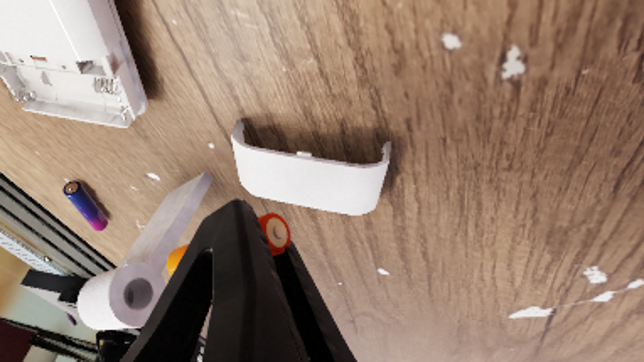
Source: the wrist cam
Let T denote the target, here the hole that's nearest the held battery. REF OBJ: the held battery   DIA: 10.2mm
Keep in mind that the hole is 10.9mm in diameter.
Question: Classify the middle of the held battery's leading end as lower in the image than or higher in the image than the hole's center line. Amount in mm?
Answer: 5.9 mm higher
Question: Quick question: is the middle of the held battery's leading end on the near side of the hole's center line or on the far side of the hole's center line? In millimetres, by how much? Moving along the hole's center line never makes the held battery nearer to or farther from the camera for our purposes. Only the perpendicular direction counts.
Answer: 1.2 mm to the far side
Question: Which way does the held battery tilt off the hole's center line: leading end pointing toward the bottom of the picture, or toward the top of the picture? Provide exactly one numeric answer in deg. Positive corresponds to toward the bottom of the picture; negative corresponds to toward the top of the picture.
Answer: 1
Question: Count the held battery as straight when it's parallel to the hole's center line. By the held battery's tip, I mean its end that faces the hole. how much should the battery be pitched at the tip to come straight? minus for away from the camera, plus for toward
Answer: -6°
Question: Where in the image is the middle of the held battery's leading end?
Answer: (179, 264)
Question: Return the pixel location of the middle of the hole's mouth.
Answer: (138, 293)
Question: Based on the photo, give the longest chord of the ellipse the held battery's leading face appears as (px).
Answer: 33
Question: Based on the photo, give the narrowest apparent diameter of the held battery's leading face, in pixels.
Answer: 27
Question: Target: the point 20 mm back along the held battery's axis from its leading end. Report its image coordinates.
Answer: (218, 251)
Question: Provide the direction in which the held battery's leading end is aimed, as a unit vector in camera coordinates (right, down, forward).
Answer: [-0.65, 0.37, 0.66]
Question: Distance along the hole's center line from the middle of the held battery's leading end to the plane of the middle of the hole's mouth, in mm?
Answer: 32.4 mm
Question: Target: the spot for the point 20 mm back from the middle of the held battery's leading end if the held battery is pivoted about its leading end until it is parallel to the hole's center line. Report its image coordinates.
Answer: (213, 254)
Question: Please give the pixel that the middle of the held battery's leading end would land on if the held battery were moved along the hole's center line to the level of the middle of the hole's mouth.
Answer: (139, 276)
